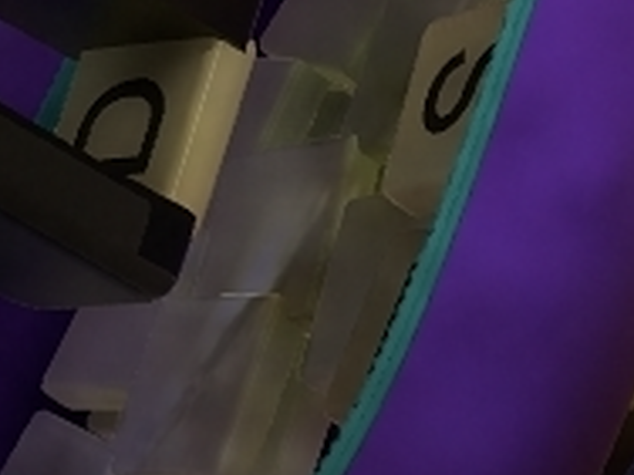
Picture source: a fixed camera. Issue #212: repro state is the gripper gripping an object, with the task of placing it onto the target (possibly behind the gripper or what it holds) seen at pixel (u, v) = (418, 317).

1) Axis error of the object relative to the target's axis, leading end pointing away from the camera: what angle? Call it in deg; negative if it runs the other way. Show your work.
Leading end at (159, 150)
10 mm back along its center line: (71, 99)
If it were straight, that would be at (72, 91)
The difference has a component of 3.8 px toward the camera
At about 5.79 px/mm, that's 3.8 / 5.79 = 0.7 mm
Its tail end leans asin(0.7 / 10) = 4° that way, so its leading end points away from the camera
Answer: 4

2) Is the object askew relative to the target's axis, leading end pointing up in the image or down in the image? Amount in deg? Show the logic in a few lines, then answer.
Leading end at (159, 150)
10 mm back along its center line: (71, 99)
If it were straight, that would be at (72, 91)
The difference has a component of 7.5 px down in the image
At about 12.2 px/mm, that's 7.5 / 12.2 = 0.6 mm
Its tail end leans asin(0.6 / 10) = 3° that way, so its leading end points up in the image
Answer: Up, 3°

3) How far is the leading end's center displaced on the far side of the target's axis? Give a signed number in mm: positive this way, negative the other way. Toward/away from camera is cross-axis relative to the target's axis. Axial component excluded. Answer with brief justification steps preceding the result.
Leading end at (159, 150), target at (418, 317)
Gap along the axis ≈ 30.0 mm
Pushed straight on, it lands at (407, 318)
Its miss has a component of 9.2 px away from the camera
Scale that way ≈ 6.34 px/mm
Offset = 9.2 / 6.34 = 1.5 mm
Answer: 1.5

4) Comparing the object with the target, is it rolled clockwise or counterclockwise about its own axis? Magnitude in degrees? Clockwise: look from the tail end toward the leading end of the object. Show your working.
Across its leading end, its midline runs from (126, 253) to (192, 49)
Matched to the target, that would run from (123, 253) to (195, 48)
So it's rolled about 2° counterclockwise
Answer: Counterclockwise, 2°

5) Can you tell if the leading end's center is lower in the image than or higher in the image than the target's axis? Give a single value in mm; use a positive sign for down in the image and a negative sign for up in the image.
0.6

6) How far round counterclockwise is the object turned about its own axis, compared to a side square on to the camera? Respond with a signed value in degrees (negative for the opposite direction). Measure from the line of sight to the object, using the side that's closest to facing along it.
22

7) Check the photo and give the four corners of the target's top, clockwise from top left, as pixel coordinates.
(389, 225), (527, 218), (449, 415), (311, 415)

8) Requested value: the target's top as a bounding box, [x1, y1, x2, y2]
[311, 218, 527, 415]

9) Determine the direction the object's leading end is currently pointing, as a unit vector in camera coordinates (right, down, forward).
[0.66, 0.46, 0.60]
